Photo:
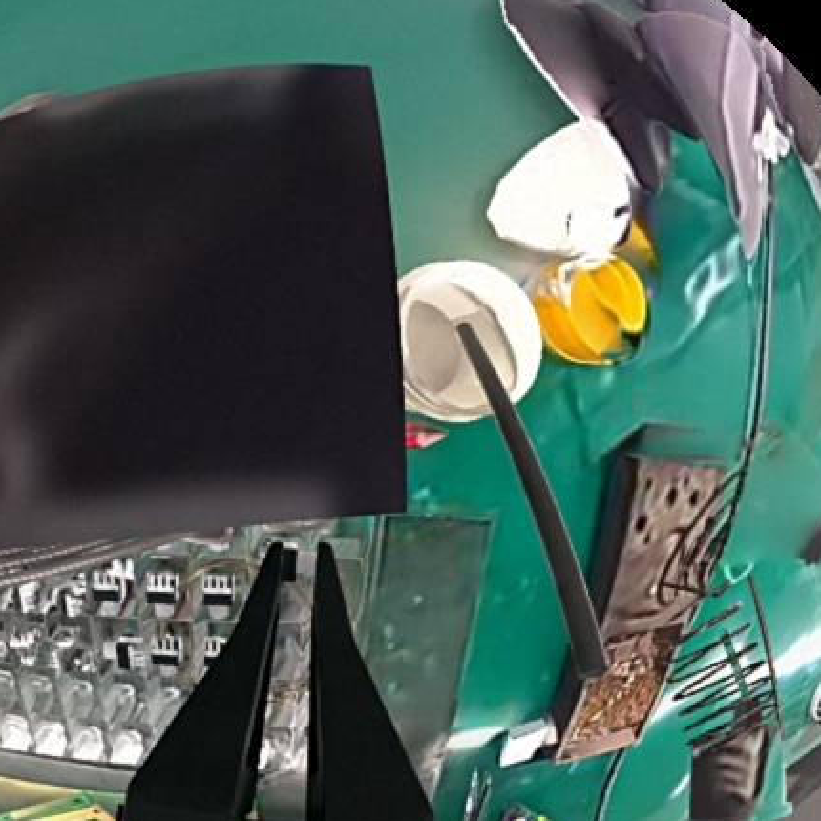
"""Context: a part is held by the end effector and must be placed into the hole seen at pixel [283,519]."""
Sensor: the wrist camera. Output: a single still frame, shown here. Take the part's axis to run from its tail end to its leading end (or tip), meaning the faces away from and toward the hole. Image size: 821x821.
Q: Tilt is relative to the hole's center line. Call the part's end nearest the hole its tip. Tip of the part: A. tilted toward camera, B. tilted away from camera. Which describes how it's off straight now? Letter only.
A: B

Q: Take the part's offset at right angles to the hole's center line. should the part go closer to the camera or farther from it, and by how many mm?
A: closer to the camera, 8.6 mm

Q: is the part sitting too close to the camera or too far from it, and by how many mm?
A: too far from the camera, 8.6 mm
